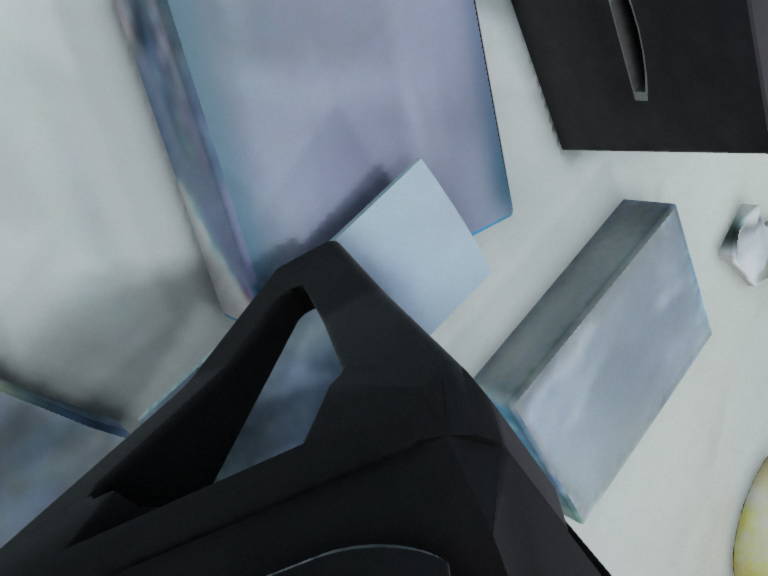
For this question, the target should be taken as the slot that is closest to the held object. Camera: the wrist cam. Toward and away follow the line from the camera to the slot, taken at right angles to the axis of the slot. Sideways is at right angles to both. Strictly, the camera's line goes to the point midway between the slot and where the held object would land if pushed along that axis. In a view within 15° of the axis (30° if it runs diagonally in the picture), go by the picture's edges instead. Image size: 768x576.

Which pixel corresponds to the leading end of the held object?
(458, 218)
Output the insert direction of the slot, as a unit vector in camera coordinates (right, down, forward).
[0.66, -0.64, 0.39]
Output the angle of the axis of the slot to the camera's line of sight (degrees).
40
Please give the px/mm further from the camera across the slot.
3.3
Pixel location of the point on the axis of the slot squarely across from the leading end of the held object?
(444, 206)
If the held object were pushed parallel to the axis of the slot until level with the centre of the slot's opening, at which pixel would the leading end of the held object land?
(639, 40)
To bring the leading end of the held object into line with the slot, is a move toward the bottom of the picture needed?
No
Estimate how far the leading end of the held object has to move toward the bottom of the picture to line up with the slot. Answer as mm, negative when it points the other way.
-4.1
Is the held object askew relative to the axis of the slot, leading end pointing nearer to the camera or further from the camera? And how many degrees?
13° nearer
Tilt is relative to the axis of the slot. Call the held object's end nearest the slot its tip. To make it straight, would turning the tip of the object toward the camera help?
No
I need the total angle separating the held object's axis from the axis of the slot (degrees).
13
